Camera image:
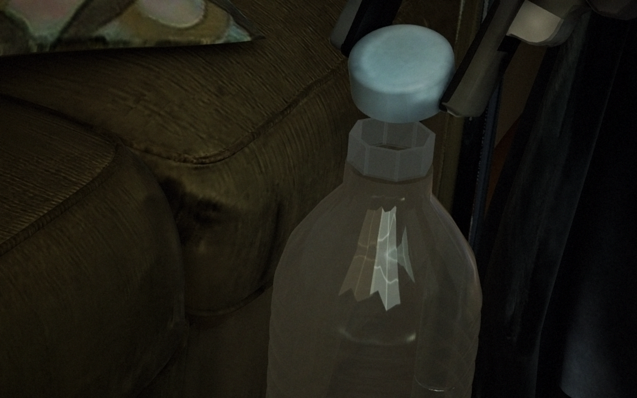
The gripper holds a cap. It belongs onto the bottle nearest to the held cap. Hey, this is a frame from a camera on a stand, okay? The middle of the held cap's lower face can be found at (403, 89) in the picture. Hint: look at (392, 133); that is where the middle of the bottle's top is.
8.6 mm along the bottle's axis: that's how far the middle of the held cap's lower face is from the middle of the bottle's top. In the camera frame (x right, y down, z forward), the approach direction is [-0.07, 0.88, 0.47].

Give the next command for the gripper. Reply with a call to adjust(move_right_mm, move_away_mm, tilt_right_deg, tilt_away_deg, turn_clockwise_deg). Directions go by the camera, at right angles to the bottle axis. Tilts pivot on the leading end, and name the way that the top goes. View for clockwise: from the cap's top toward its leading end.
adjust(-1.6, -11.7, 9, 17, 0)
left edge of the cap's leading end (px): (351, 89)
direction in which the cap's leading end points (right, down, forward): [0.11, 0.71, 0.70]
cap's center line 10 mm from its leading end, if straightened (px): (406, 57)
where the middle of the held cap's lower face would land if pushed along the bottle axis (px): (400, 116)
